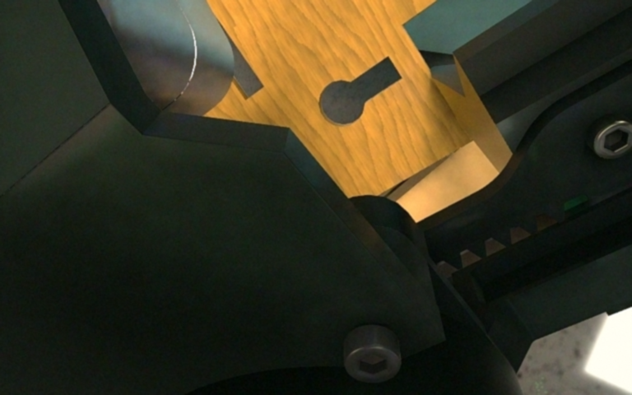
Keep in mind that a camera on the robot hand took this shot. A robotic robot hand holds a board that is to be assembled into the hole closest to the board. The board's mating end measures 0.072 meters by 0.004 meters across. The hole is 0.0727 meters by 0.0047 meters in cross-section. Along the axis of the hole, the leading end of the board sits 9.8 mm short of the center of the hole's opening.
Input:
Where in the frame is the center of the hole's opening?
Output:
x=382, y=199

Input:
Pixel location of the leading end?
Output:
x=375, y=195

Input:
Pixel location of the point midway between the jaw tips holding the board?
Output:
x=345, y=148

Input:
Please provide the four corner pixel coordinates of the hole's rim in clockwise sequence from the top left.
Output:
x=317, y=252, x=452, y=138, x=454, y=140, x=316, y=256

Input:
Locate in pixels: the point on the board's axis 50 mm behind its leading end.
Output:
x=290, y=69

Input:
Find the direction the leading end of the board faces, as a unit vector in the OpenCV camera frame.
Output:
[0.56, 0.81, 0.17]

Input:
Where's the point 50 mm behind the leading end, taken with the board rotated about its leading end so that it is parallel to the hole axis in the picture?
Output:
x=273, y=84

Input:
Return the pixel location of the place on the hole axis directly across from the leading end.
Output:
x=366, y=181

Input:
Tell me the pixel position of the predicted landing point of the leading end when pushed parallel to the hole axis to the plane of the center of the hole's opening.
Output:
x=394, y=216

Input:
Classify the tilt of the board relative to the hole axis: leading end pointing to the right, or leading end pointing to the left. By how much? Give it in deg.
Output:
left, 8°

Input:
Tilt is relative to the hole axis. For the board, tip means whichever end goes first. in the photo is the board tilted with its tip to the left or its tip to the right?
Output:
left

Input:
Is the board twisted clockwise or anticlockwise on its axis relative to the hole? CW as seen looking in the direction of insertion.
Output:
clockwise

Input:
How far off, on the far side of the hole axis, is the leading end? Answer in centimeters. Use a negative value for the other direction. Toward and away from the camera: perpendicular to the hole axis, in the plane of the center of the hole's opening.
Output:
-3.20

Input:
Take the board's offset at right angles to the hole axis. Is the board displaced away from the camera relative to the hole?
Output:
No

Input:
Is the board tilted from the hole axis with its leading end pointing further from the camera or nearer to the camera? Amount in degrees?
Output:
further, 2°
